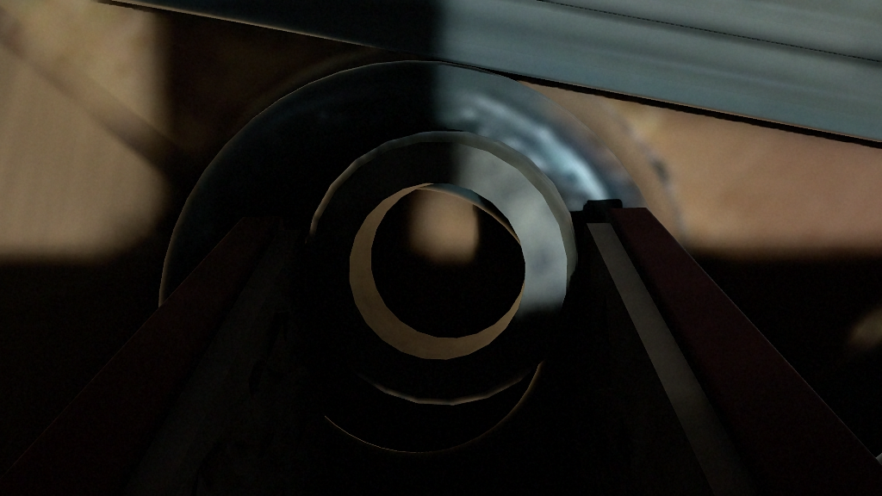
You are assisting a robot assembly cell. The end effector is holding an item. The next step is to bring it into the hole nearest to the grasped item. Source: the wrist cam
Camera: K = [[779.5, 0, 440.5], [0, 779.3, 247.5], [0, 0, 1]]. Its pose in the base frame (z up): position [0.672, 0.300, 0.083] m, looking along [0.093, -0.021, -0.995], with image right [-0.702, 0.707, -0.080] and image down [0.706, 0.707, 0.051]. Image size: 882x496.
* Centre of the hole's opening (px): (406, 329)
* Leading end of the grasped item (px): (447, 260)
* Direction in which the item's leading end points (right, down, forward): [0.12, -0.09, 0.99]
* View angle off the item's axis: 9.0 degrees
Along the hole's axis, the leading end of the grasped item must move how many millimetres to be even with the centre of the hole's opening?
Can't tell exactly from nearly end-on: probably 0 to 11 mm. A look from the side would help.
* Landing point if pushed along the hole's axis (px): (450, 258)
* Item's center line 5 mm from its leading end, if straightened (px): (443, 264)
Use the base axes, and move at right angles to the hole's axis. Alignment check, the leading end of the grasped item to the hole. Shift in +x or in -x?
+x
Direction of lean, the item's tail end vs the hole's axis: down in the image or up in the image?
Down
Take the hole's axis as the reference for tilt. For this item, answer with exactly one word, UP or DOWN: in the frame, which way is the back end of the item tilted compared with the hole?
DOWN
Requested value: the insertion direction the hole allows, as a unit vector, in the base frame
[0.00, 0.00, -1.00]
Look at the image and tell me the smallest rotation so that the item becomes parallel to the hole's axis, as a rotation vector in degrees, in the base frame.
[0, -3, 0]
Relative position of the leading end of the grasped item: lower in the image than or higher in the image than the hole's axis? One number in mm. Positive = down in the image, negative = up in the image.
-6.8
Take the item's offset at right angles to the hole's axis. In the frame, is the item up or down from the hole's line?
It's up from the line in the frame.
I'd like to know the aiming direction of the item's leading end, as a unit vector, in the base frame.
[-0.06, 0.00, -1.00]
